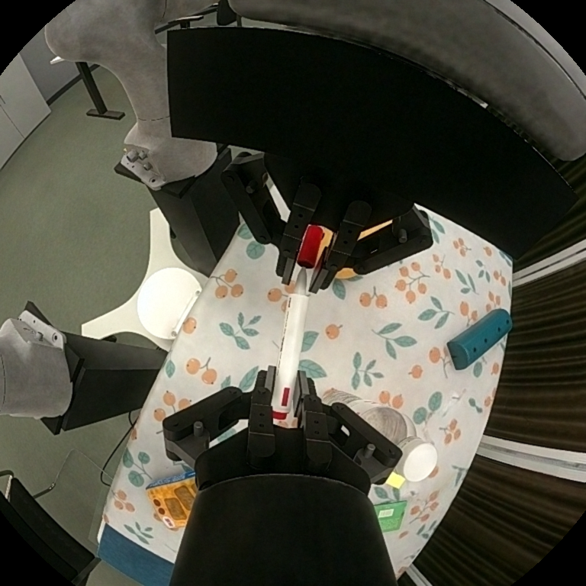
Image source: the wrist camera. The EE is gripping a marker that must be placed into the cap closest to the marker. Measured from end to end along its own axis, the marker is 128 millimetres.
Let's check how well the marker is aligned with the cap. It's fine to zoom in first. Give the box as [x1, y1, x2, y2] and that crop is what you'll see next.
[270, 220, 370, 320]
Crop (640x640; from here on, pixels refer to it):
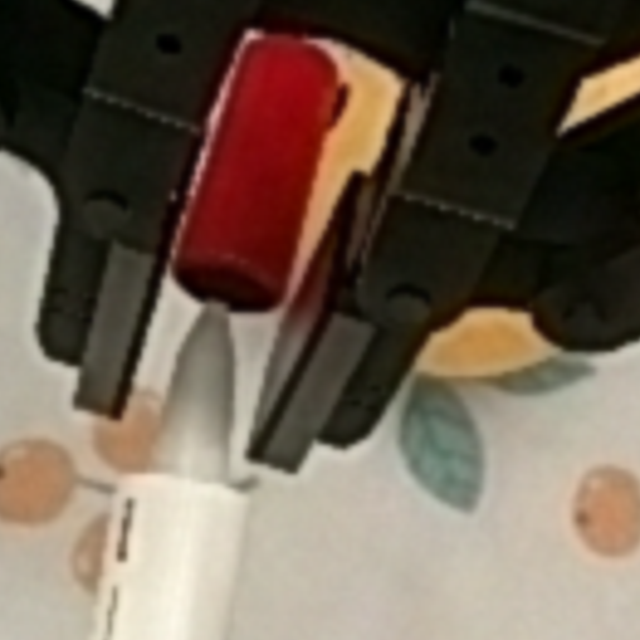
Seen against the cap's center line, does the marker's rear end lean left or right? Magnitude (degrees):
Right, 6 degrees
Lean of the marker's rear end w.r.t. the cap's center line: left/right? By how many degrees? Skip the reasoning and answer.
Right, 6 degrees
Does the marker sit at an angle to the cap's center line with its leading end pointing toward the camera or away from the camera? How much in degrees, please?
Toward, 4 degrees
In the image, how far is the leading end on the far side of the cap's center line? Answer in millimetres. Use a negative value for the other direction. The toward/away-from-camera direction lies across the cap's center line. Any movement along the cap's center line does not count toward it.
-1
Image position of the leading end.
(216, 303)
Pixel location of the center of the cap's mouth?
(225, 290)
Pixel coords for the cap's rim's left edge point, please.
(176, 276)
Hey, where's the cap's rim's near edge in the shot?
(231, 270)
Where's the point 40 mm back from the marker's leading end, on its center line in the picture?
(167, 596)
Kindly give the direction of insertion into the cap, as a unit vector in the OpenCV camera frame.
[0.27, -0.92, 0.28]
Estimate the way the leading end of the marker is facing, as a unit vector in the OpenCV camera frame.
[0.16, -0.96, 0.22]
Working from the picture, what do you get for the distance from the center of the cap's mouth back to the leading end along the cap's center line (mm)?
3 mm
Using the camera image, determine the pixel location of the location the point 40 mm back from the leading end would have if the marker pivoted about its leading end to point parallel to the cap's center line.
(134, 585)
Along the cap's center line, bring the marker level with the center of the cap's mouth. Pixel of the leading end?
(220, 287)
